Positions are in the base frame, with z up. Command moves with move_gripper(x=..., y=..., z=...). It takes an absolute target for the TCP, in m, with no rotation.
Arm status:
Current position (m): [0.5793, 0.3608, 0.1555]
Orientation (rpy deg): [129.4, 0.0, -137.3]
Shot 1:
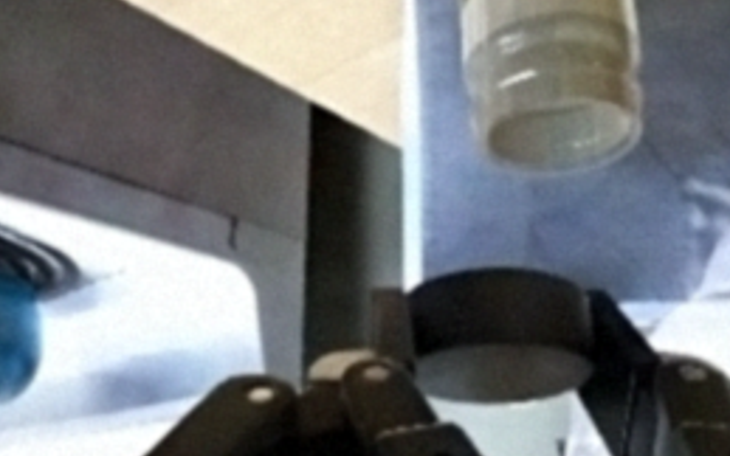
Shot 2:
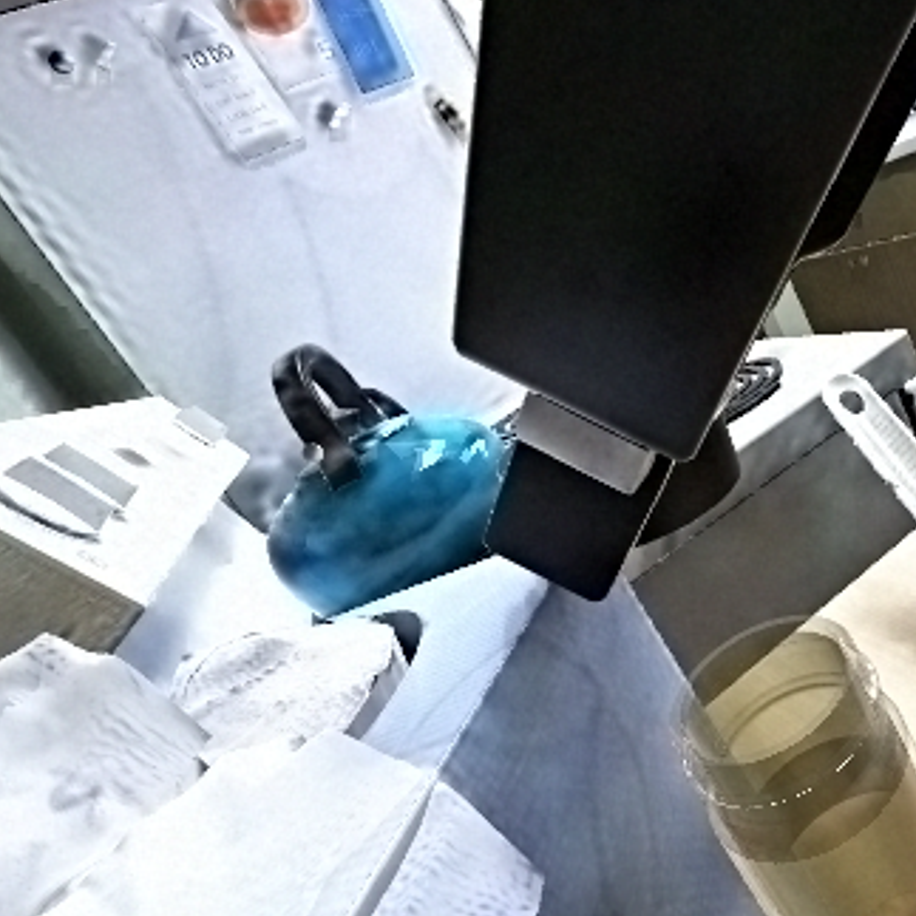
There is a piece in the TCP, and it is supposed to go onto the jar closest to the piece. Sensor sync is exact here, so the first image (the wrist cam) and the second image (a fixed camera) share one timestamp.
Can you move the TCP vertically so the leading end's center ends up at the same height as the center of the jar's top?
move_gripper(x=0.5793, y=0.3608, z=0.1202)
